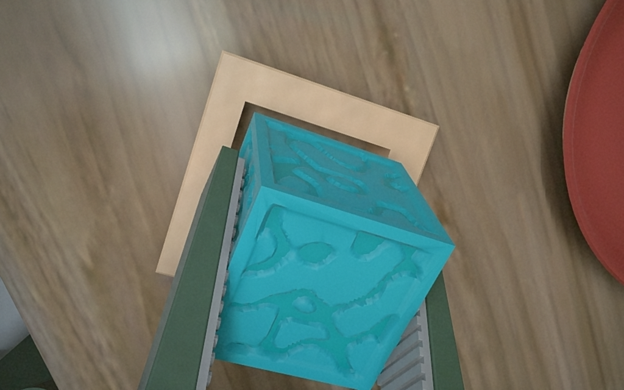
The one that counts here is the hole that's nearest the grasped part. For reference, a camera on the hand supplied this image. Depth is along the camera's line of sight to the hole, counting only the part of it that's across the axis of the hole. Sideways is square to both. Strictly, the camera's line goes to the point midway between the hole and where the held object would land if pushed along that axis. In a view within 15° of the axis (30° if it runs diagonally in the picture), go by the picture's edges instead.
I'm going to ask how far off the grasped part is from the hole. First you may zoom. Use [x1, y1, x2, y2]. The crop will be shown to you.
[90, 0, 470, 380]
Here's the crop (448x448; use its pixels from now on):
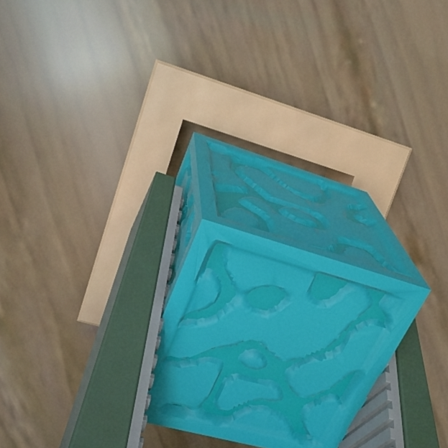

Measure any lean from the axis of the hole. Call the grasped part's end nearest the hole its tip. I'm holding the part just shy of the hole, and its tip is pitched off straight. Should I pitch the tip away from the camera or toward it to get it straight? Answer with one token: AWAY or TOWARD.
AWAY

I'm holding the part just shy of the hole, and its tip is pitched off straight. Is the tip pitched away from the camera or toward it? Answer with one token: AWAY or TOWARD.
TOWARD

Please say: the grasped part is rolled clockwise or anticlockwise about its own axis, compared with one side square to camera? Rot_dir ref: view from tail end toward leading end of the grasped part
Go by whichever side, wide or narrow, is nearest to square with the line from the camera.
Clockwise

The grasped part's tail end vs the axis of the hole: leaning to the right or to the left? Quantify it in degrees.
Left, 7 degrees

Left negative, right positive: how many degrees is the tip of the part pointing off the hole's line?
7°

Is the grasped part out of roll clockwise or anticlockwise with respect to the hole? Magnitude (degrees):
Clockwise, 2 degrees

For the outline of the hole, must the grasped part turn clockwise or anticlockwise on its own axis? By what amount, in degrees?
Anticlockwise, 2 degrees
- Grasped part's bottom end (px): x=248, y=242
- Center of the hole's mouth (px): x=242, y=234
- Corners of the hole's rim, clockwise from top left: x=182, y=119, x=354, y=176, x=295, y=337, x=128, y=292
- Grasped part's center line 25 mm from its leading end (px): x=259, y=291
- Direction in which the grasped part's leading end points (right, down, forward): [-0.12, -0.45, 0.88]
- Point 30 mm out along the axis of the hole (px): x=256, y=261
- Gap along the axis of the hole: 11.3 mm
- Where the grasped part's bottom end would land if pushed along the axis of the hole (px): x=243, y=233
